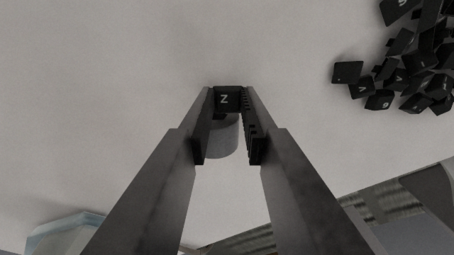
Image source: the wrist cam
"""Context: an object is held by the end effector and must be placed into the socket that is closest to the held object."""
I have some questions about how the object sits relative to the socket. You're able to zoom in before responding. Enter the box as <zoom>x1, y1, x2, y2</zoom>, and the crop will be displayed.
<zoom>160, 50, 260, 150</zoom>
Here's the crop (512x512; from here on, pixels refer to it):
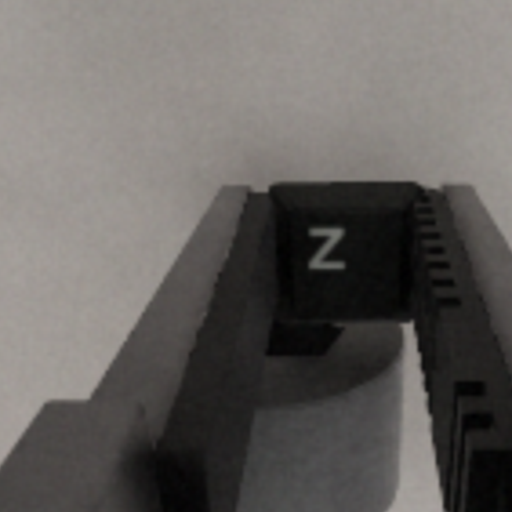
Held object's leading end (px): (346, 328)
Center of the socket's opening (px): (273, 333)
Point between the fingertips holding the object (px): (346, 236)
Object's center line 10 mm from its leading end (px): (346, 255)
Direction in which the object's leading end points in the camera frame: [0.01, 0.84, 0.54]
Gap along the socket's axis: 3.0 mm
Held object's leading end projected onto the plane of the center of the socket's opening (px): (347, 348)
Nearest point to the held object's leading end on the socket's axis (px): (272, 313)
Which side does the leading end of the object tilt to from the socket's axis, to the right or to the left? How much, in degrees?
0 degrees
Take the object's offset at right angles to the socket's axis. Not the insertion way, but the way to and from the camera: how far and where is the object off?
4.6 mm too close to the camera
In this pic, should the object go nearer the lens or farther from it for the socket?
Farther
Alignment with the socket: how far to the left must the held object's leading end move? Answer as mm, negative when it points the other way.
+9.7
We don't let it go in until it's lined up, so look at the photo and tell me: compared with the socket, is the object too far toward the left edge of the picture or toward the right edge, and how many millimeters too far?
Toward the right edge, 9.7 mm
